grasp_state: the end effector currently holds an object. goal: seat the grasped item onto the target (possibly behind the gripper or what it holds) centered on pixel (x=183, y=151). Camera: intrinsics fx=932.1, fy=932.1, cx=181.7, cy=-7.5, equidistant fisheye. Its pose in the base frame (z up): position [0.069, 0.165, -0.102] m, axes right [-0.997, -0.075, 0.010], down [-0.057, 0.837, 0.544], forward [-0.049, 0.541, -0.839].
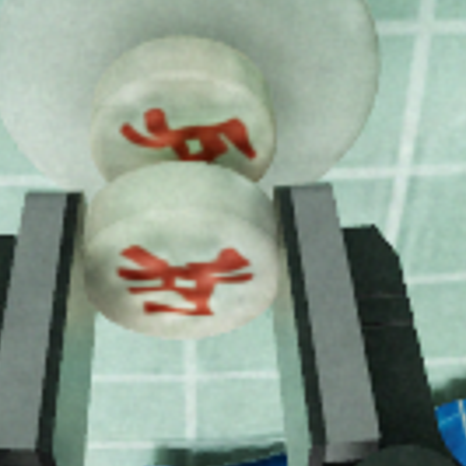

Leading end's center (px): (180, 225)
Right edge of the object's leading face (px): (278, 222)
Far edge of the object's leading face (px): (181, 284)
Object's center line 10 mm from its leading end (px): (181, 286)
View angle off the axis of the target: 43 degrees
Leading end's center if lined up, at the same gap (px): (183, 200)
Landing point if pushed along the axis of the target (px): (180, 176)
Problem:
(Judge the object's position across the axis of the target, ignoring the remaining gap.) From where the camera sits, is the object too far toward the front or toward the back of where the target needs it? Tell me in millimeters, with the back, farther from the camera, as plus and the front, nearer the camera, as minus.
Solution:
+4.5 mm
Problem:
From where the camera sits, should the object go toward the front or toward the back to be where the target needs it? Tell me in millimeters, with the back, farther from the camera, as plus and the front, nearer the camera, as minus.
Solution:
-4.5 mm
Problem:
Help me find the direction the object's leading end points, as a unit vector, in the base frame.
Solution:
[0.00, -0.02, -1.00]
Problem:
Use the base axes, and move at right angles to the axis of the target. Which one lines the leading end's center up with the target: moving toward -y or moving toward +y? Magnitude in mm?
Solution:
-y, 4.5 mm
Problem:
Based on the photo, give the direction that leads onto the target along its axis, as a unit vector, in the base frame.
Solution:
[0.00, 0.00, -1.00]
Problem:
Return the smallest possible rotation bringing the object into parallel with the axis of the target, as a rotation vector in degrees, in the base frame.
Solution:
[1, 0, 0]
